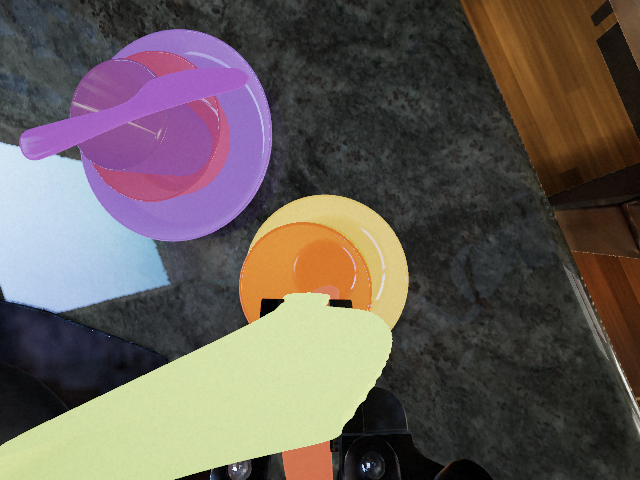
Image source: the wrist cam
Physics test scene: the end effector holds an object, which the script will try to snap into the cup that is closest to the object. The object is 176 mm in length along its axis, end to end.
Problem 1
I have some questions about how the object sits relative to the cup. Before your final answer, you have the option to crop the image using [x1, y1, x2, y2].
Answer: [140, 110, 440, 410]
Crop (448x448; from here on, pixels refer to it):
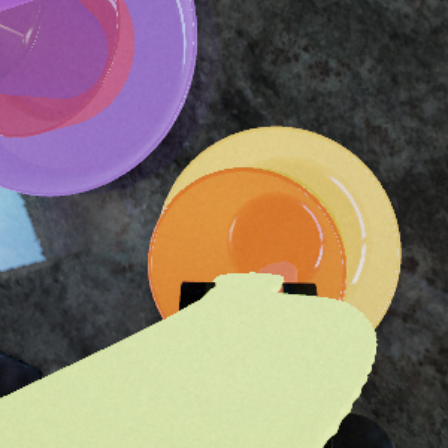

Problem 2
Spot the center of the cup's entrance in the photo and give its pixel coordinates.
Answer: [243, 269]

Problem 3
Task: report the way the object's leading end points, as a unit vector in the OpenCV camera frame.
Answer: [-0.01, 0.13, 0.99]

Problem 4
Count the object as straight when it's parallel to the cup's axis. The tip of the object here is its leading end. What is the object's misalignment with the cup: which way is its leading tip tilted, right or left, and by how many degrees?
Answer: Left, 10 degrees

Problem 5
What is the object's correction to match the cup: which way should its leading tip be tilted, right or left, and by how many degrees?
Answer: Right, 10 degrees

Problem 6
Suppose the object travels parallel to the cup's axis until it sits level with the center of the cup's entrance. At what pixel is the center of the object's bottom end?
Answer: [255, 273]

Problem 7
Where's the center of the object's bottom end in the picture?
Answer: [252, 277]

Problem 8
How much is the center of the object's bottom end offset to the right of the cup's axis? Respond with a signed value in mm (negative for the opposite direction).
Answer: 4.5

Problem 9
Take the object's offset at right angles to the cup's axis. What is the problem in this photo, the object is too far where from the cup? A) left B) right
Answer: B

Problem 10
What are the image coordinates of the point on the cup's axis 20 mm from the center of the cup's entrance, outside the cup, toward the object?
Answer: [231, 279]

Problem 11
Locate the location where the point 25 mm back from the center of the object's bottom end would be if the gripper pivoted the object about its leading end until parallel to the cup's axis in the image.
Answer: [236, 292]

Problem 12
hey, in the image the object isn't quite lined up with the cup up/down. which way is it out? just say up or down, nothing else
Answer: down

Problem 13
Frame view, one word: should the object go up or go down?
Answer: up

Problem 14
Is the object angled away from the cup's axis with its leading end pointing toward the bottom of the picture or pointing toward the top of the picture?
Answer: Down

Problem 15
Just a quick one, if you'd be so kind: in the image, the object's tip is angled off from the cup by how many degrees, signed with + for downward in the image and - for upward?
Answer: +9°
